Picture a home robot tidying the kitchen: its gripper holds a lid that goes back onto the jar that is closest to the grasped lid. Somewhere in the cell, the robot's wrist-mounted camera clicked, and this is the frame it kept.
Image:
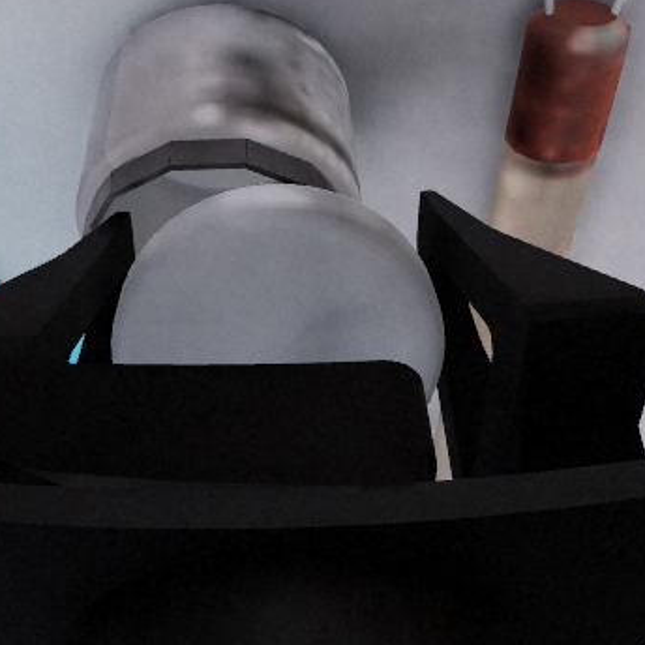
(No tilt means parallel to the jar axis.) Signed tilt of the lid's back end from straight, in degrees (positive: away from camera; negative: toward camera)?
-22°
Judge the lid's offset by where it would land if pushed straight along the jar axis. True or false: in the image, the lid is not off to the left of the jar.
True
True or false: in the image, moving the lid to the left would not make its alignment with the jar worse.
True
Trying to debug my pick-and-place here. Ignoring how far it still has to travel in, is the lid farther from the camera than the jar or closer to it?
Farther
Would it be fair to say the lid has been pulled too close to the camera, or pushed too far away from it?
pushed
